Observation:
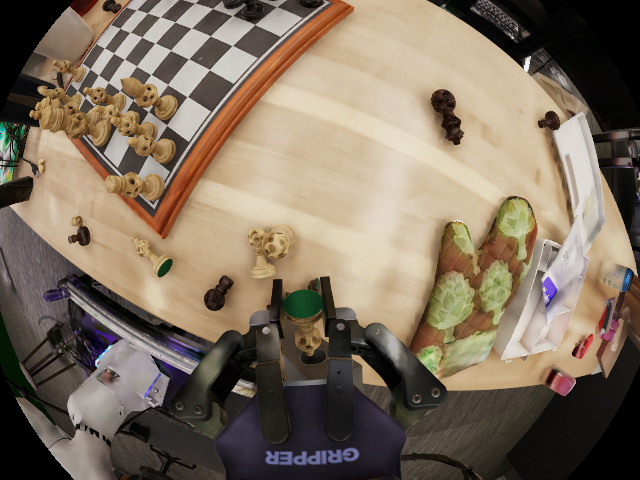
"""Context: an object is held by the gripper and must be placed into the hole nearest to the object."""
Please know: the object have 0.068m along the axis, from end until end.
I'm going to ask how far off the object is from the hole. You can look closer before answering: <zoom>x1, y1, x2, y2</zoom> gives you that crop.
<zoom>230, 250, 370, 390</zoom>
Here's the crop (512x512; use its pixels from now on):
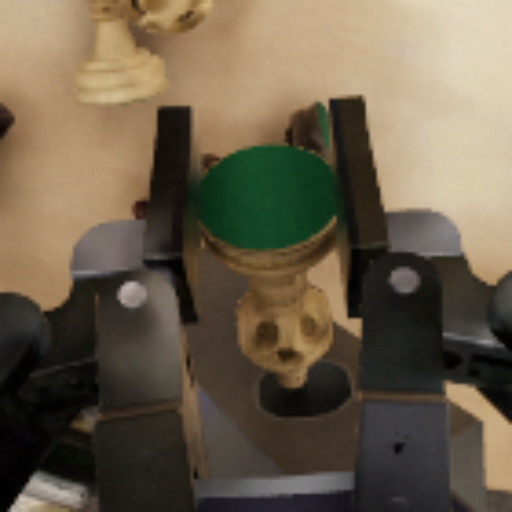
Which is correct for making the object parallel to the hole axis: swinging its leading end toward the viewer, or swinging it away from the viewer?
Toward
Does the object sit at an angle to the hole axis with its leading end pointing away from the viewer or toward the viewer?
Away
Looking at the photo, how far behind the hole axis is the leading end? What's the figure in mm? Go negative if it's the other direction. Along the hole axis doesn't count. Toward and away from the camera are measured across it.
0.4
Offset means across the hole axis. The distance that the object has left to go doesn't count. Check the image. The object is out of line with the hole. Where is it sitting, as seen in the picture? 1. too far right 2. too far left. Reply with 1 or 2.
2
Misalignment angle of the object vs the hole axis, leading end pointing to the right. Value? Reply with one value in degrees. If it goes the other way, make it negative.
0
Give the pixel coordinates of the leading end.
[292, 380]
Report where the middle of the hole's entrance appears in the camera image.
[304, 388]
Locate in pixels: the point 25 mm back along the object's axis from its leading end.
[283, 324]
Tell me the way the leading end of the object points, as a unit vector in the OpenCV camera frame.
[0.05, 0.85, 0.52]
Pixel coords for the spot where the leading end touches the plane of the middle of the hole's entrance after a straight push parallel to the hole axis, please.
[293, 389]
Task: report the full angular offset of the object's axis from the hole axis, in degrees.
21
